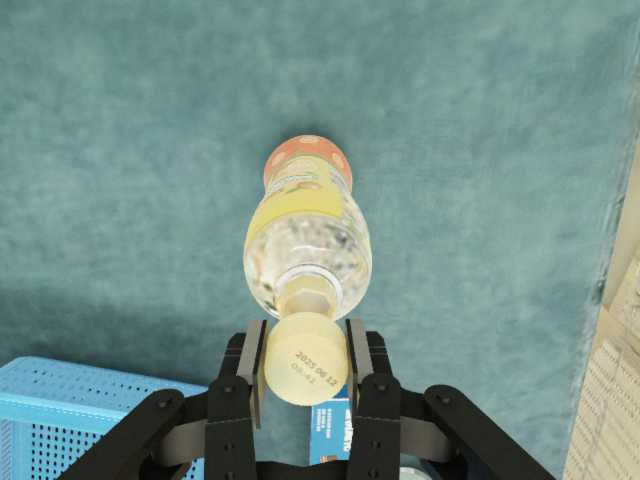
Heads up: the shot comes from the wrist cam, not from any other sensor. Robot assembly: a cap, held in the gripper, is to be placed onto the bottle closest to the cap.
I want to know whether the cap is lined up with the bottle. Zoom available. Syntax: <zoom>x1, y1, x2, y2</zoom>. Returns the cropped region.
<zoom>230, 260, 380, 410</zoom>
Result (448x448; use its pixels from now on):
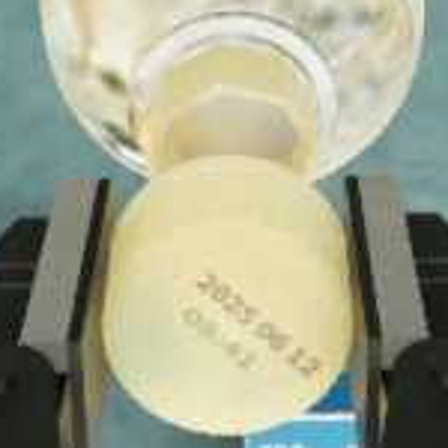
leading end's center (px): [229, 260]
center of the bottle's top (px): [232, 161]
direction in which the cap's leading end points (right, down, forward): [-0.01, -0.33, 0.94]
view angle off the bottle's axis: 32 degrees
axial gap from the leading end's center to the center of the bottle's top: 2.35 cm
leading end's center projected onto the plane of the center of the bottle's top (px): [229, 162]
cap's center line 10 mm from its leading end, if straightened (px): [229, 309]

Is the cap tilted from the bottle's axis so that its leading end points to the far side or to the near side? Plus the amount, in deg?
5 degrees to the far side

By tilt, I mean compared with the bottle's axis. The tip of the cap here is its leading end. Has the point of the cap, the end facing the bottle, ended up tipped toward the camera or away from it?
Away from it

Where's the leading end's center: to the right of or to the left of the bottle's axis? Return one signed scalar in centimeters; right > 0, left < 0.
-0.05
